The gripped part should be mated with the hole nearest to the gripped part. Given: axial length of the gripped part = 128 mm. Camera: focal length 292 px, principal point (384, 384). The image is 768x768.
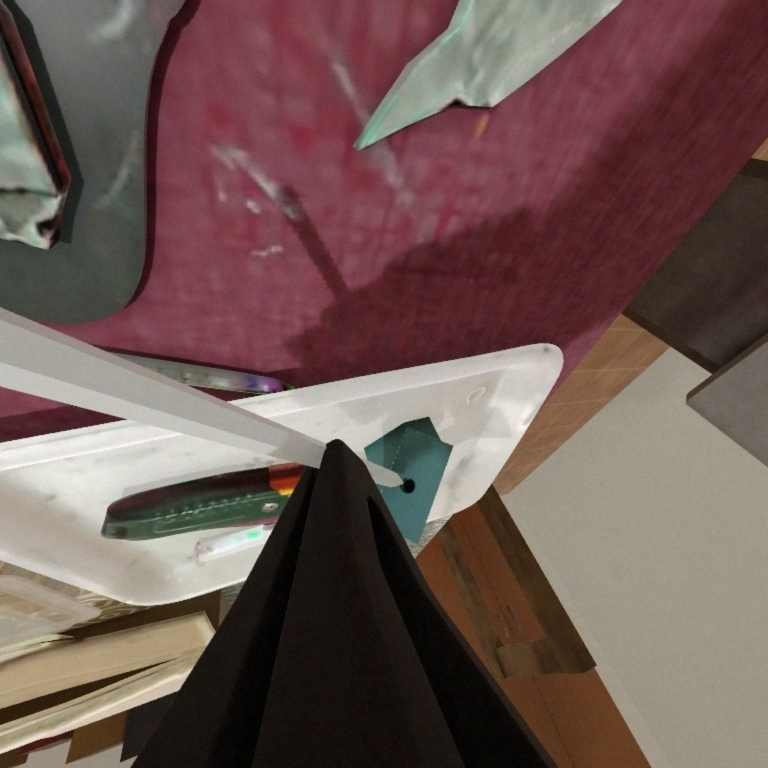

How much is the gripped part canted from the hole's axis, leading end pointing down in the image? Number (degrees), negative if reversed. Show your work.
Leading end at (402, 482)
50 mm back along its center line: (355, 466)
If it were straight, that would be at (386, 477)
The difference has a component of 11.2 px up in the image
At about 3.56 px/mm, that's 11.2 / 3.56 = 3.1 mm
Its rear end leans asin(3.1 / 50) = 4° that way, so its leading end points down in the image
Answer: 4
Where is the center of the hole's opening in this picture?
(407, 485)
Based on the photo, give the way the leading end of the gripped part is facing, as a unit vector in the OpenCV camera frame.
[0.33, 0.38, 0.86]
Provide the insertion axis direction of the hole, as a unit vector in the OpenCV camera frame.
[0.15, 0.34, 0.93]
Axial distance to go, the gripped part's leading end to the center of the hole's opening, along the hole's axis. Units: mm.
Hard to tell from nearly end-on: probably 0 to 13 mm. A side view would settle it.
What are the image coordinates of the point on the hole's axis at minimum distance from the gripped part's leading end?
(406, 485)
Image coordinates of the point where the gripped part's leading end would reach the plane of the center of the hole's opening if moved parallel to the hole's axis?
(402, 482)
